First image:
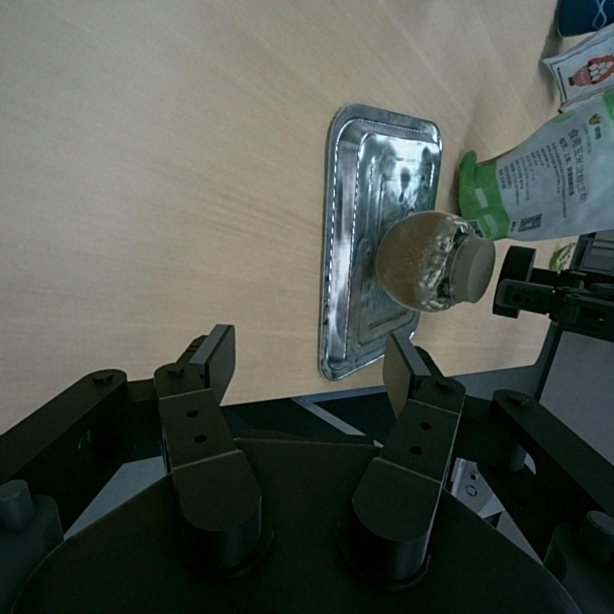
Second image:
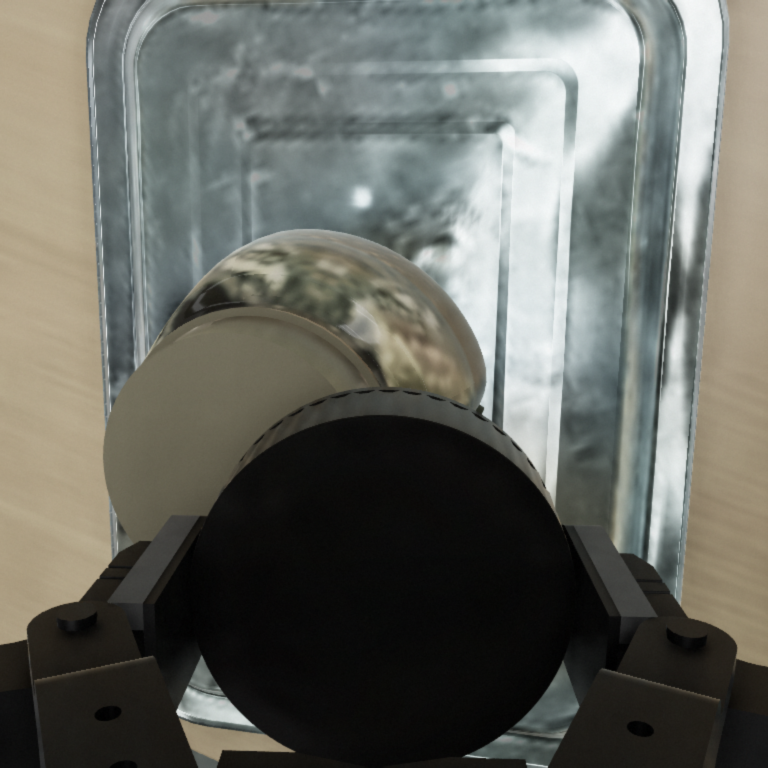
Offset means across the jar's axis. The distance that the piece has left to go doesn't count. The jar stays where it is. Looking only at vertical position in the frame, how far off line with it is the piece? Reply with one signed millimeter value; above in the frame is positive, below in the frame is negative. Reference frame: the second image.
-11.6 mm

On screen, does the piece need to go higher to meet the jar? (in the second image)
Yes

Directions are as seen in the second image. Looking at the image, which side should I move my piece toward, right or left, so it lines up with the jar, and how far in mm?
Left, 32.3 mm

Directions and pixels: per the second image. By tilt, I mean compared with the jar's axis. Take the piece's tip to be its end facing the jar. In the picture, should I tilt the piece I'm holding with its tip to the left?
No

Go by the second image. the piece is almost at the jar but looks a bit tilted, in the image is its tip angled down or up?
its tip is angled up.
